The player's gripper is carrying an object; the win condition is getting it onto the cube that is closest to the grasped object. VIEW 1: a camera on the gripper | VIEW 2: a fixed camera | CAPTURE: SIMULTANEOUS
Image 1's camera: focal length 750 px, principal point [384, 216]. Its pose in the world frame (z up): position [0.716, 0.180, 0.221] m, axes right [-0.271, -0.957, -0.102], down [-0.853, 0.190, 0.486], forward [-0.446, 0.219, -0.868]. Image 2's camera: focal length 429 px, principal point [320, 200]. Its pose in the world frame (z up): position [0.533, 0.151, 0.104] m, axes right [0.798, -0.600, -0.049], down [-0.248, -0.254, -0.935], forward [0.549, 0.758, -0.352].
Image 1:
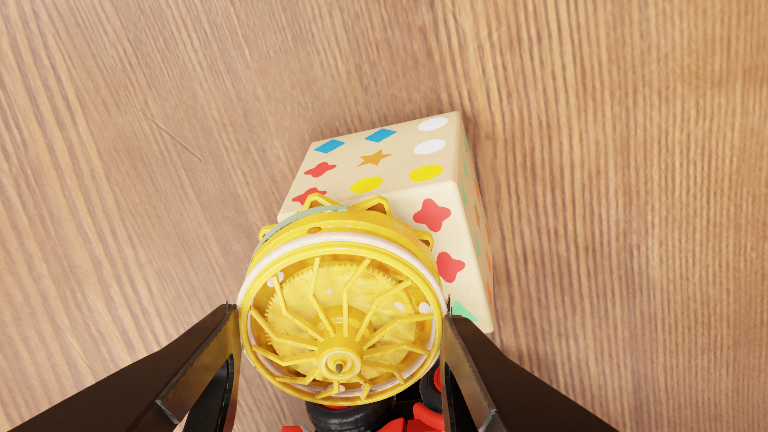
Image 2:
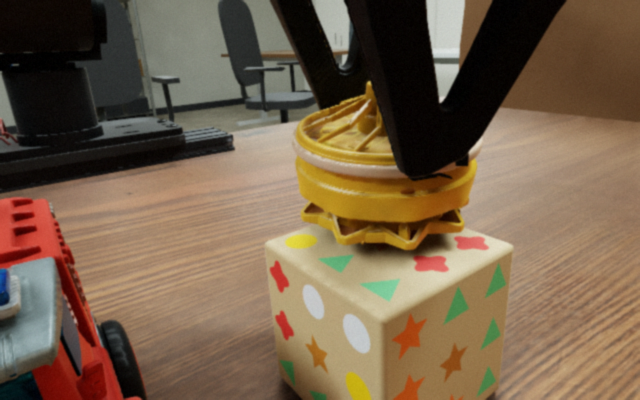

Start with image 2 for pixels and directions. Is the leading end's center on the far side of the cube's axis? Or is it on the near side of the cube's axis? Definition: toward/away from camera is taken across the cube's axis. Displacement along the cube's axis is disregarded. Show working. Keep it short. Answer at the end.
Image 2: leading end at [382, 204], cube at [384, 241]
Image 1: leading end at [345, 271], cube at [388, 277]
Let g be the gap along the axis, d the offset away from image 2's camera, and s the offset to the right in image 2
s ≈ -0.6 mm
In image 2 it looks 10.9 mm out along the axis: 0.9 g + 0.44 d = 10.9
In image 1 it looks -11.5 mm across the axis (right is positive): -0.93 d + 0.36 s = -11.5
Solving: g = 6.2 mm, d = 12.1 mm
Answer: Far side
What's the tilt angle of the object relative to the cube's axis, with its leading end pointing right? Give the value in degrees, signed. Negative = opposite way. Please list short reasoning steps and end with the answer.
Leading end at [382, 204]
20 mm back along its center line: [384, 141]
If it were straight, that would be at [382, 139]
The difference has a component of 2.1 px right
At about 3.61 px/mm, that's 2.1 / 3.61 = 0.6 mm
Its rear end leans asin(0.6 / 20) = 2° that way, so its leading end points left
Answer: -2
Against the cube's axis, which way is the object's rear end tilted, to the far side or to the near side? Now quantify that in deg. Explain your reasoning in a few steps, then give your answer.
If it were straight, the object would be seen about 69° from end-on
It's seen about 62° from end-on
Its rear end leans 69 - 62 = 7° to the near side, so its leading end points to the far side
Answer: 7° to the near side
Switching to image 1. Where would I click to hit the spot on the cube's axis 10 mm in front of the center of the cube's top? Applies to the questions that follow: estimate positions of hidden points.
[385, 298]
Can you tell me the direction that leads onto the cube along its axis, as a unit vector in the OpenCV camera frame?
[0.10, -0.49, 0.87]
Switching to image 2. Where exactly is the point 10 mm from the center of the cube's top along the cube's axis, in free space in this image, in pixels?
[384, 208]
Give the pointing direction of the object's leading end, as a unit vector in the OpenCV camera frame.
[0.03, 0.89, 0.45]
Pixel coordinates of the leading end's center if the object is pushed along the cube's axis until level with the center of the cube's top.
[382, 223]
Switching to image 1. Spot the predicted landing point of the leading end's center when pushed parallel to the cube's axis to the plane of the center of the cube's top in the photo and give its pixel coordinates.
[349, 259]
